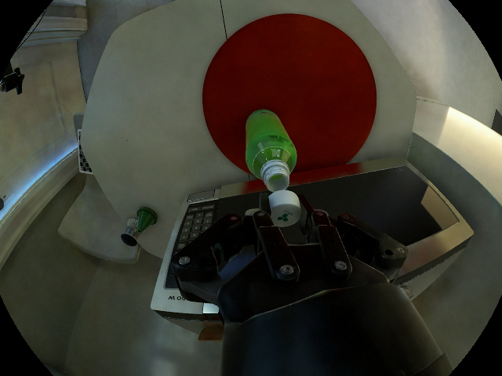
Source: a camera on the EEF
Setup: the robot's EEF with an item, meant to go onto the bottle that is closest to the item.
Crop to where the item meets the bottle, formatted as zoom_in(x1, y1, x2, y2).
zoom_in(230, 150, 330, 250)
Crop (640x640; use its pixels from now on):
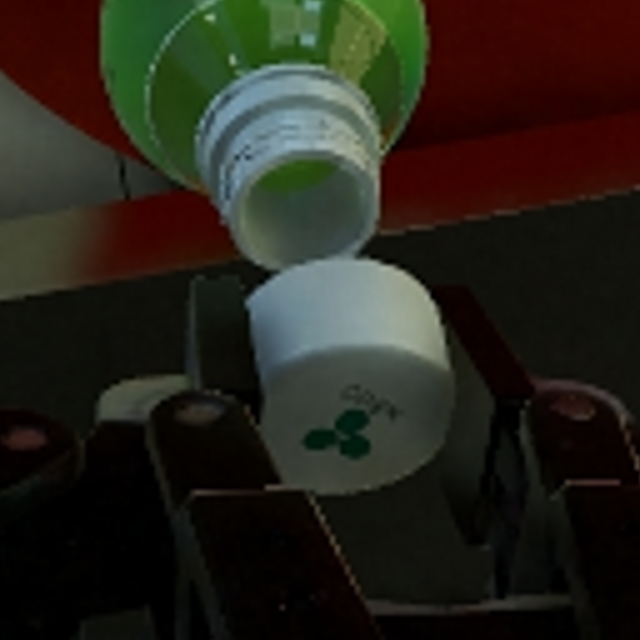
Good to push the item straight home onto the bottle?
No. Tilt the item's back end 2.5 deg right, pivoting on its leading end. Then guide it straight on.
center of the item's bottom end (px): (334, 335)
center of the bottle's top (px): (304, 214)
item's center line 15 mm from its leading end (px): (346, 412)
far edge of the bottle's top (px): (318, 274)
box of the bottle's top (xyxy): [229, 149, 380, 275]
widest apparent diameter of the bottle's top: 155 px
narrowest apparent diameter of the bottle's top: 125 px
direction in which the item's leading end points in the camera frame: [0.01, -0.62, 0.78]
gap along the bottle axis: 30.0 mm
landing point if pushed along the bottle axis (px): (306, 214)
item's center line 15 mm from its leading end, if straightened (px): (350, 409)
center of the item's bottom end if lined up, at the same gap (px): (332, 335)
